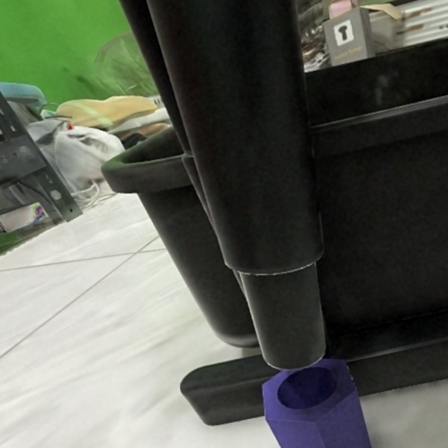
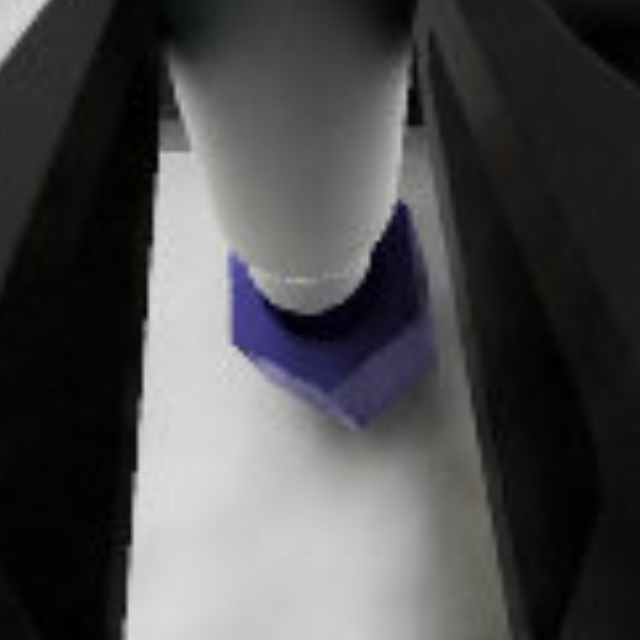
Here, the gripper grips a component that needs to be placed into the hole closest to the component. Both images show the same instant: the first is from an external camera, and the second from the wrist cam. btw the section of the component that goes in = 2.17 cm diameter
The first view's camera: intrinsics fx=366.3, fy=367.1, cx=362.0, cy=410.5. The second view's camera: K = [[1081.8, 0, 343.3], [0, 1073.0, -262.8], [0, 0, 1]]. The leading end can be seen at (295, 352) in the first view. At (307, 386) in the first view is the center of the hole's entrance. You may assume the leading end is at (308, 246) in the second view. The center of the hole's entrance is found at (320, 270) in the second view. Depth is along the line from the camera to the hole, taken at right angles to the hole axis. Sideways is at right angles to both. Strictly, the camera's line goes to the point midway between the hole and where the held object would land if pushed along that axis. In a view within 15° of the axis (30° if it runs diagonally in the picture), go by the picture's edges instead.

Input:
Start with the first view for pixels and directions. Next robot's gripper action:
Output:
Tilt the component's upper end 8° left, pivoting on its leading end. Then guide it straight in.
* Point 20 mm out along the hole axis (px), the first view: (290, 343)
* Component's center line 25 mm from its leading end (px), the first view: (281, 283)
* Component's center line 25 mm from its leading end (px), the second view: (304, 199)
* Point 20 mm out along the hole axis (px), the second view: (302, 239)
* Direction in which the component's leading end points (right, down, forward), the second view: [0.00, 0.65, 0.76]
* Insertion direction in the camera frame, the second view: [0.14, 0.64, 0.76]
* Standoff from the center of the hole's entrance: 16.0 mm
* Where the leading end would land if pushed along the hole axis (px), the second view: (322, 270)
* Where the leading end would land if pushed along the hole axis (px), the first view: (308, 386)
